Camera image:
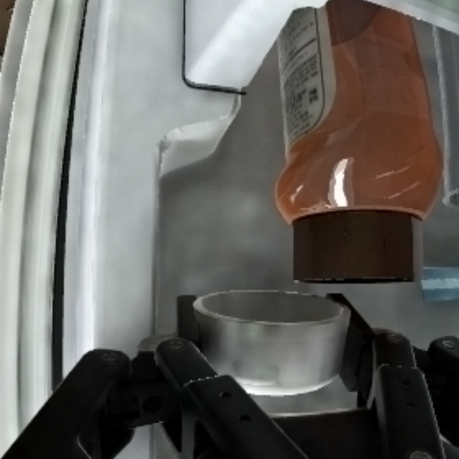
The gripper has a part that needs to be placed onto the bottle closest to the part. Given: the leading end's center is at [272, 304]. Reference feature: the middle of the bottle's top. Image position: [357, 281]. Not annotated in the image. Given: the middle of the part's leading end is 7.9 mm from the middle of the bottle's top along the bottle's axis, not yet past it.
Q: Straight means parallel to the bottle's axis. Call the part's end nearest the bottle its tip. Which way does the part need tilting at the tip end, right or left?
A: Left

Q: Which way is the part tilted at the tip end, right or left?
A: Right

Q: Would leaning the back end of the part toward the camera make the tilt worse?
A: No

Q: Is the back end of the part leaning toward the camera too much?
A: No

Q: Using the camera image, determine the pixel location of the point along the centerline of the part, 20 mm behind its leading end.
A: [268, 359]

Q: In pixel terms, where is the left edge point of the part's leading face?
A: [195, 298]

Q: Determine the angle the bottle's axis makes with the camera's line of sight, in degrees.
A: 88°

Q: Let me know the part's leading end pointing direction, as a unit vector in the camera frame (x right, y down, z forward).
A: [0.02, -0.99, -0.10]

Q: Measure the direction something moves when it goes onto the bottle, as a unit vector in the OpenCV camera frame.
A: [0.02, -1.00, 0.09]

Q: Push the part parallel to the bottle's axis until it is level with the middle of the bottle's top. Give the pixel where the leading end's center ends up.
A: [272, 281]

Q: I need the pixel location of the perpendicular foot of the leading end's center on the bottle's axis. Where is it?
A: [357, 304]

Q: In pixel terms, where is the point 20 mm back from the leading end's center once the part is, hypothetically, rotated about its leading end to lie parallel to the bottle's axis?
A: [270, 362]
